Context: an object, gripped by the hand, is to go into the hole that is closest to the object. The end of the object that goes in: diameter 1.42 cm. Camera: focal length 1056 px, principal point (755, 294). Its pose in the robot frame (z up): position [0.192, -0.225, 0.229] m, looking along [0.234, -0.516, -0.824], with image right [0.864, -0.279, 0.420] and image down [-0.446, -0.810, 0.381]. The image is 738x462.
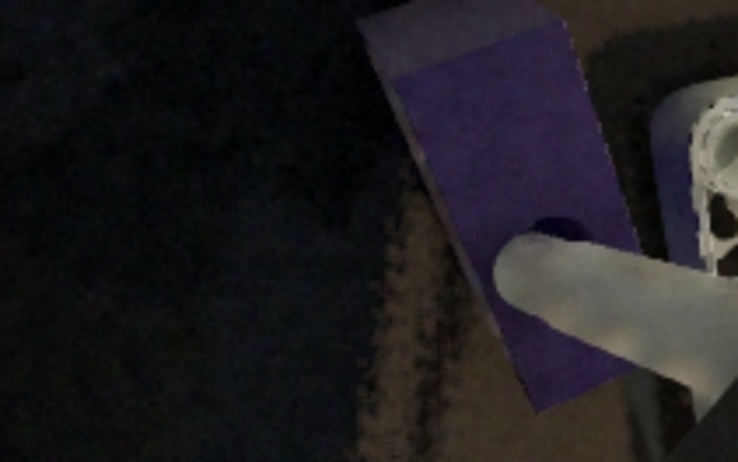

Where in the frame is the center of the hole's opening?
(554, 257)

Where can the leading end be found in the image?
(528, 270)

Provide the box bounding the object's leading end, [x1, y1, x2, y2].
[491, 232, 563, 308]

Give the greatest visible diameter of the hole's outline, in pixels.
88

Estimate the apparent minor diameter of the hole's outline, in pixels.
78

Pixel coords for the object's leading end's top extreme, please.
(521, 233)

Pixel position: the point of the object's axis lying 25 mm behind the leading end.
(601, 295)

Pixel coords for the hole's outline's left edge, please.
(511, 264)

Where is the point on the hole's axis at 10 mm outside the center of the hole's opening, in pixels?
(569, 277)

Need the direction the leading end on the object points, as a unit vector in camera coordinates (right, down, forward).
[-0.60, -0.16, 0.78]

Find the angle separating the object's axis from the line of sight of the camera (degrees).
26

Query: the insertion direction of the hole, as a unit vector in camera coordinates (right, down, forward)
[-0.42, -0.38, 0.82]

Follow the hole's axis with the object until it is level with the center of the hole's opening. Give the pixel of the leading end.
(511, 245)

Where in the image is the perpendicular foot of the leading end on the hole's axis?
(573, 282)

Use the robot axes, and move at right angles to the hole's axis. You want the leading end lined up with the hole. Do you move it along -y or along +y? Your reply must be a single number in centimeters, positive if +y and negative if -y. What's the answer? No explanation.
-0.56

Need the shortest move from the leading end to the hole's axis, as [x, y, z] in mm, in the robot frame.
[6.0, -5.6, 0.0]

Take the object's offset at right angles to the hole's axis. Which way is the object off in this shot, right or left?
It's off to the left.

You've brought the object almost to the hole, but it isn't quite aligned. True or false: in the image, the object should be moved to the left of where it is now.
False

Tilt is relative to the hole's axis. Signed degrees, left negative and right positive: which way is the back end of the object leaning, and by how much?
+12°

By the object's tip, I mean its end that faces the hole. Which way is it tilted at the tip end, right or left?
left

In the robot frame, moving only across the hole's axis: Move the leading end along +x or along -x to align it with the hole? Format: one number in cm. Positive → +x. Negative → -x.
+0.60

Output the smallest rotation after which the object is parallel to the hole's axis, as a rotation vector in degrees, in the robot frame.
[6, -15, 0]

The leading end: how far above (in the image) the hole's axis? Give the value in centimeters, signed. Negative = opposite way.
+0.35

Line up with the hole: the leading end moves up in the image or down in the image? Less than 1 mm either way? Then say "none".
down

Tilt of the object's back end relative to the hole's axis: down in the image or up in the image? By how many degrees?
10 deg up

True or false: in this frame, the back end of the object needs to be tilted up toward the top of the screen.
False
